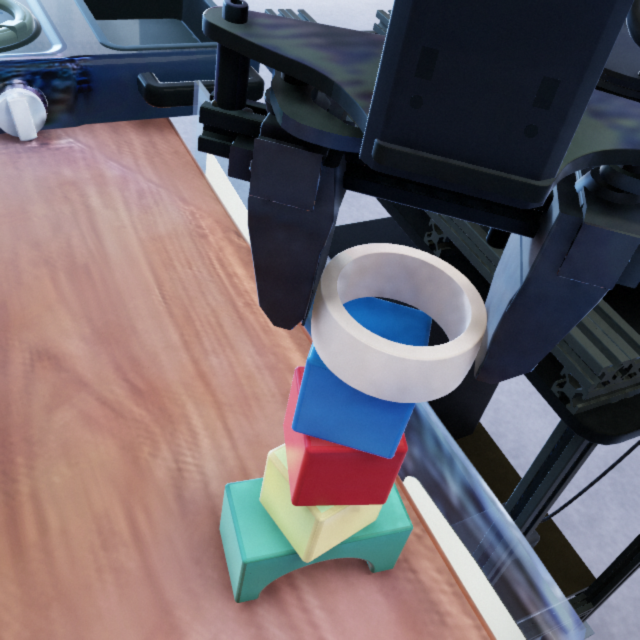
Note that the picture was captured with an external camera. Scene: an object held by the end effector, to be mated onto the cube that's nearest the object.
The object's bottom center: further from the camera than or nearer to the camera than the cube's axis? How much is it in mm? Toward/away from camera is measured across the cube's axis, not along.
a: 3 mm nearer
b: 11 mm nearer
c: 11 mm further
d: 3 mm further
a
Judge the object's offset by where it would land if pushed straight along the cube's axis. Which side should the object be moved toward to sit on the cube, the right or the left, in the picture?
left
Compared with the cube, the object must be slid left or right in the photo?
Left
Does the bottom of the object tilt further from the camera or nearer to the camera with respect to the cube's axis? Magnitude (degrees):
1 degree nearer
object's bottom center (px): (389, 340)
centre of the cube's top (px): (373, 334)
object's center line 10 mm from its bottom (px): (399, 311)
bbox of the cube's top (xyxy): [305, 283, 434, 392]
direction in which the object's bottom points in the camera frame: [-0.16, 0.73, 0.66]
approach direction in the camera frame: [-0.17, 0.72, 0.67]
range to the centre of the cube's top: 17.7 cm
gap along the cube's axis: 3 mm
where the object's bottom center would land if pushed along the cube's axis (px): (387, 348)
